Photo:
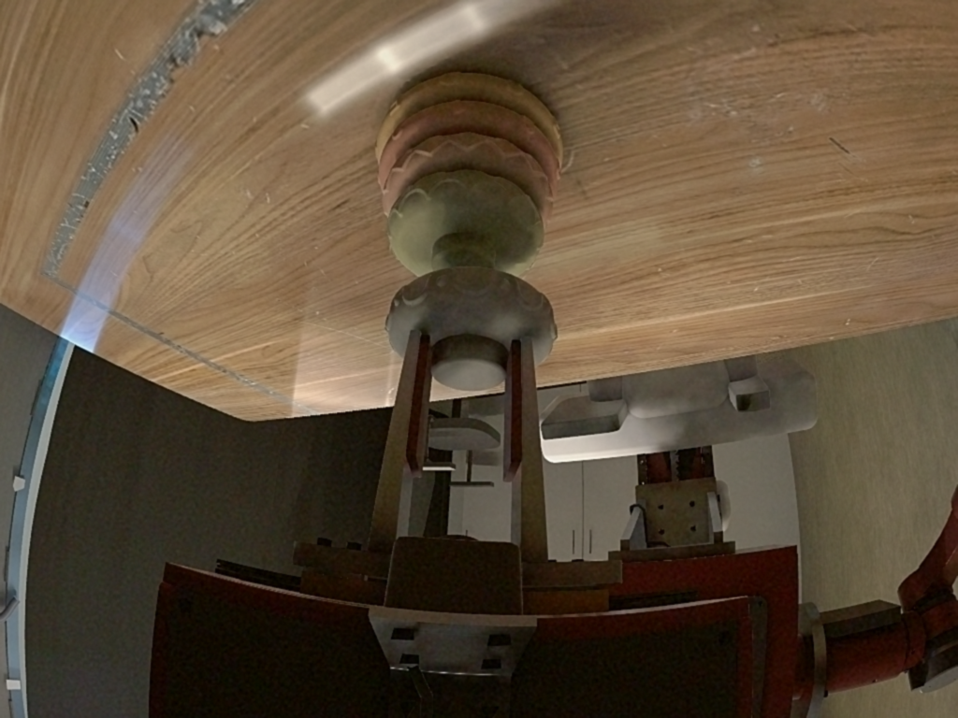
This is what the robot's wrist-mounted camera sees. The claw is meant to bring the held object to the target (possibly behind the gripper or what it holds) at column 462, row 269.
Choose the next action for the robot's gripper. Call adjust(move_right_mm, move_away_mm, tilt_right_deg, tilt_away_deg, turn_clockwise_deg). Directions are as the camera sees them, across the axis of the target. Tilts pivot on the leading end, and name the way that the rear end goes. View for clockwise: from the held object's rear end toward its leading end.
adjust(-5.1, 4.8, 0, 4, 0)
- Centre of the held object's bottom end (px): (472, 311)
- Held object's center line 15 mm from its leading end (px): (470, 347)
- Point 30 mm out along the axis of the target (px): (456, 334)
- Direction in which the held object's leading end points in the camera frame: [0.04, -0.88, 0.48]
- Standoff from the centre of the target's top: 22.6 mm
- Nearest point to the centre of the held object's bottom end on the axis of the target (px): (458, 317)
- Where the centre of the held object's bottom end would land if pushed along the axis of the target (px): (475, 263)
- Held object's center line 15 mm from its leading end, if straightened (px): (470, 348)
